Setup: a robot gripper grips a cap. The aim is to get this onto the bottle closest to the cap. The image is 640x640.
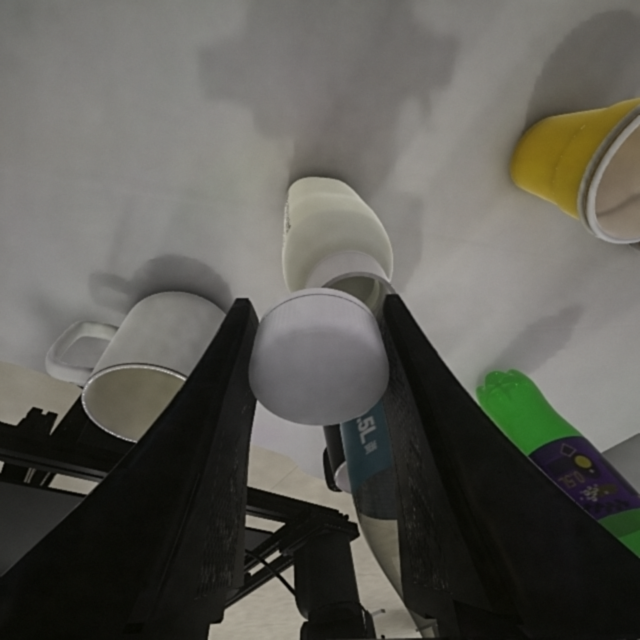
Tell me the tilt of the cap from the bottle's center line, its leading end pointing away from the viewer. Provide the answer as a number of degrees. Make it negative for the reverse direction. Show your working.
If it were straight, the cap would be seen about 38° from end-on
It's seen about 37° from end-on
Its back end leans 38 - 37 = 1° toward the viewer, so its leading end points away from the viewer
=> 1
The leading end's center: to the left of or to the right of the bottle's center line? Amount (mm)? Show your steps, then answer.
Leading end at (318, 342), bottle at (354, 313)
Gap along the axis ≈ 16.5 mm
Pushed straight on, it lands at (314, 314)
Its miss has a component of 39.1 px to the left
Scale that way ≈ 2.74 px/mm
Offset = 39.1 / 2.74 = 14.3 mm
=> Left, 14.3 mm
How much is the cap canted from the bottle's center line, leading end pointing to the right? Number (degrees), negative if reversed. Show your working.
Leading end at (318, 342)
10 mm back along its center line: (318, 363)
If it were straight, that would be at (321, 364)
The difference has a component of 2.4 px to the left
At about 3.44 px/mm, that's 2.4 / 3.44 = 0.7 mm
Its back end leans asin(0.7 / 10) = 4° that way, so its leading end points to the right
=> 4
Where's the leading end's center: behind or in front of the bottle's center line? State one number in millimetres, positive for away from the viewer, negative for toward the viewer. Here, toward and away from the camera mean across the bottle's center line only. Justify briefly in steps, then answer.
Leading end at (318, 342), bottle at (354, 313)
Gap along the axis ≈ 16.5 mm
Pushed straight on, it lands at (314, 314)
Its miss has a component of 8.2 px toward the viewer
Scale that way ≈ 2.28 px/mm
Offset = 8.2 / 2.28 = 3.6 mm
=> -3.6
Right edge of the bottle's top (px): (398, 301)
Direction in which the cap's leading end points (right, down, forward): [-0.02, -0.54, 0.84]
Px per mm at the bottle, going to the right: 2.7
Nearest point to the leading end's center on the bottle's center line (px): (363, 340)
